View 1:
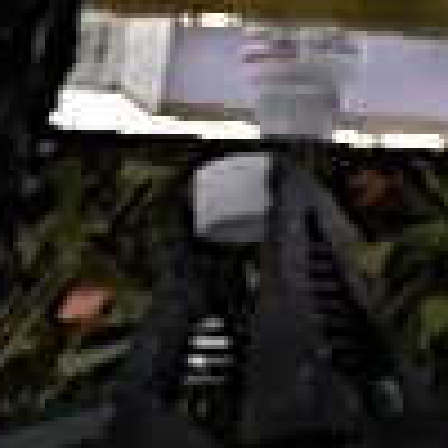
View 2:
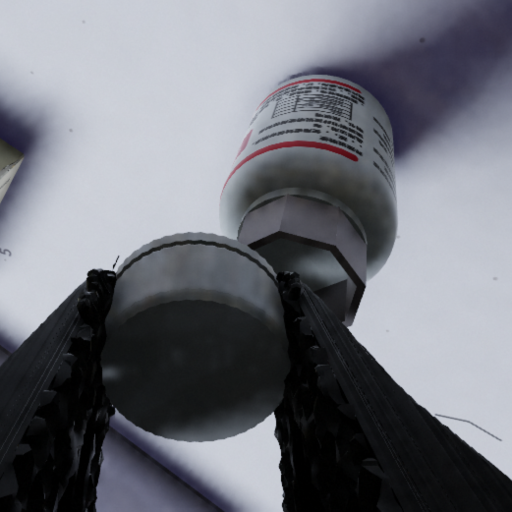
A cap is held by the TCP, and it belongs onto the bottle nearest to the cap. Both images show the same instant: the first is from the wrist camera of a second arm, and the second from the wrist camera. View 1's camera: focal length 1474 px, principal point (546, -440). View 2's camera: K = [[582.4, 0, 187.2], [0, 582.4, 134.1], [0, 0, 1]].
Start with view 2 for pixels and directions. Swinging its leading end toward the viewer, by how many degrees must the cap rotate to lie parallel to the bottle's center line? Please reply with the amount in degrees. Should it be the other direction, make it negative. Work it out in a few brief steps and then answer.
If it were straight, the cap would be seen about 46° from end-on
It's seen about 40° from end-on
Its rear end leans 46 - 40 = 6° toward the viewer, so its leading end points away from the viewer
=> +6
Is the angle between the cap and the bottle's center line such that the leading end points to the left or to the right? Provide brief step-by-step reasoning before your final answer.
Leading end at (195, 305)
10 mm back along its center line: (194, 348)
If it were straight, that would be at (179, 350)
The difference has a component of 14.8 px to the right
At about 6.52 px/mm, that's 14.8 / 6.52 = 2.3 mm
Its rear end leans asin(2.3 / 10) = 13° that way, so its leading end points to the left
=> Left
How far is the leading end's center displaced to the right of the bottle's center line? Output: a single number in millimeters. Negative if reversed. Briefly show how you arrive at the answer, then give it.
Leading end at (195, 305), bottle at (293, 288)
Gap along the axis ≈ 8.7 mm
Pushed straight on, it lands at (208, 271)
Its miss has a component of 86.6 px to the left
Scale that way ≈ 5.68 px/mm
Offset = 86.6 / 5.68 = 15.2 mm
=> -15.2
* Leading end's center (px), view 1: (248, 172)
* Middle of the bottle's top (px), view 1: (295, 139)
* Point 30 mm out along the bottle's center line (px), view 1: (282, 253)
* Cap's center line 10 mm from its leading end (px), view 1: (249, 208)
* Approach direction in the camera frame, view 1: [0.04, -0.88, 0.47]
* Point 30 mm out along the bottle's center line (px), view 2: (266, 442)
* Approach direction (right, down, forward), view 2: [0.27, -0.45, 0.85]
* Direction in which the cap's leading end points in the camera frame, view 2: [0.03, -0.40, 0.92]
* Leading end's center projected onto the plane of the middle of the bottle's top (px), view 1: (252, 140)
